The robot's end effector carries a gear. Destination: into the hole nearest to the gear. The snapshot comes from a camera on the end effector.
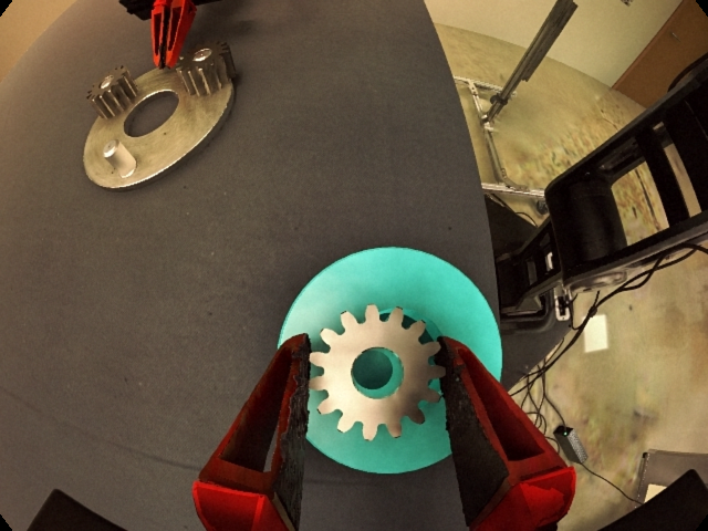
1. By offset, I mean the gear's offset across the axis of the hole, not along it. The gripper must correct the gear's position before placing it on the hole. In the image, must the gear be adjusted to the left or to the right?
To the right
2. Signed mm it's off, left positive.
11 mm
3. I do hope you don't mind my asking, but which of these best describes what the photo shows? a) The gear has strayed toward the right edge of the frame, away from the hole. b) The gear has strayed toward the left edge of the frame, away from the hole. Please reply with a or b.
b
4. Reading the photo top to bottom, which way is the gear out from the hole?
Toward the bottom
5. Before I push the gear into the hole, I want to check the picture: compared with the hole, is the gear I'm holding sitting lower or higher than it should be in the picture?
lower
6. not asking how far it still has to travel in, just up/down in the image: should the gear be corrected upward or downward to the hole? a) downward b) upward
b
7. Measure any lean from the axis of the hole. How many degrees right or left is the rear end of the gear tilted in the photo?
5° left.
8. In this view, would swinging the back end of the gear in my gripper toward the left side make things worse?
Yes
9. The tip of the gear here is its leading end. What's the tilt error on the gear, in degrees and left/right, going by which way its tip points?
5° right
